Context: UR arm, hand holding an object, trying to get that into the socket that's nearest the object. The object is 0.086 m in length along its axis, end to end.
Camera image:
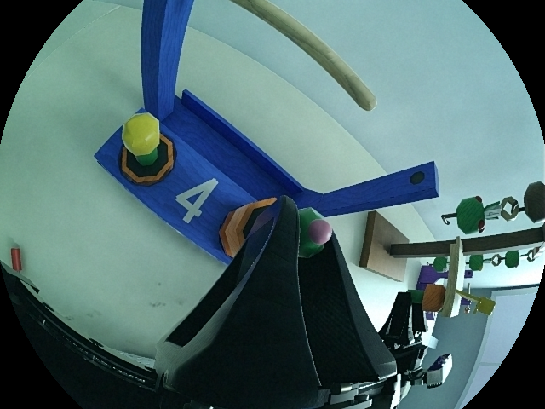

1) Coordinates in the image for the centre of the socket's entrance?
(248, 235)

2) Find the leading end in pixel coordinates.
(246, 235)

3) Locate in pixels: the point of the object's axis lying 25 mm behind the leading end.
(259, 234)

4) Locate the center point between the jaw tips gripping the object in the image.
(297, 224)

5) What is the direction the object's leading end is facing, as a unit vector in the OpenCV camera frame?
[-0.47, 0.16, 0.87]

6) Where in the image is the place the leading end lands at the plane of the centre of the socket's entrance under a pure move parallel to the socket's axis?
(244, 235)

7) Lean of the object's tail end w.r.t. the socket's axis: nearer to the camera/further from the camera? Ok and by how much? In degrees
0°

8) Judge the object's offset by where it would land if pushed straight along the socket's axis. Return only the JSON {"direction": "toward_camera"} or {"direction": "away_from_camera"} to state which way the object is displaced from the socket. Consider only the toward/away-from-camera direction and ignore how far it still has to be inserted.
{"direction": "toward_camera"}

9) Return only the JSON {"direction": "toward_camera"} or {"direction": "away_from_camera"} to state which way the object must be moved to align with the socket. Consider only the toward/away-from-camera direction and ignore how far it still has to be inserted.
{"direction": "away_from_camera"}
